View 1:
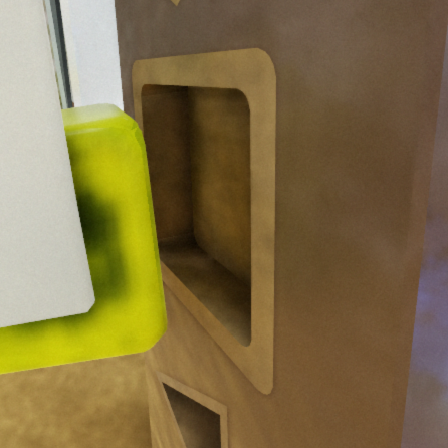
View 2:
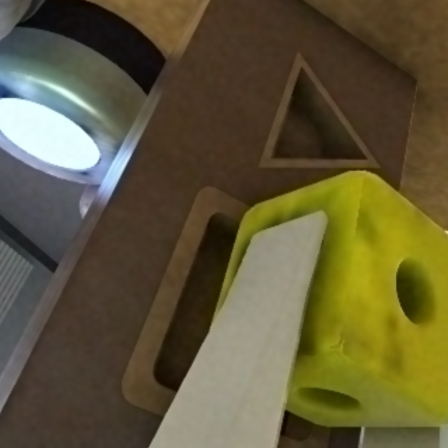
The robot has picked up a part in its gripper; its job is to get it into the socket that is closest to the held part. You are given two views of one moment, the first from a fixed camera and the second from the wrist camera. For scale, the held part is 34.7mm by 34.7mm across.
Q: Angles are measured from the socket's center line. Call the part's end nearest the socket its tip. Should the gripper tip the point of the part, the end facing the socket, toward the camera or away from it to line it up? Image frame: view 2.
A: Away from it
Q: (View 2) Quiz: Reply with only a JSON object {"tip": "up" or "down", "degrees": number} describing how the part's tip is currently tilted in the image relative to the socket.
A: {"tip": "up", "degrees": 5}
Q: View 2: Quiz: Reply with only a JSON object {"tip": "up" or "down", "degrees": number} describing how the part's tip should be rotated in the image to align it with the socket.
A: {"tip": "down", "degrees": 5}
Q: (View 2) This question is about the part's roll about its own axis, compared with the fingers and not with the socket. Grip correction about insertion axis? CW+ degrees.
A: +2°
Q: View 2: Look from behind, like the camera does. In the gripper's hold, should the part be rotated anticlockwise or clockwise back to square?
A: It should be rotated clockwise by 2 degrees.
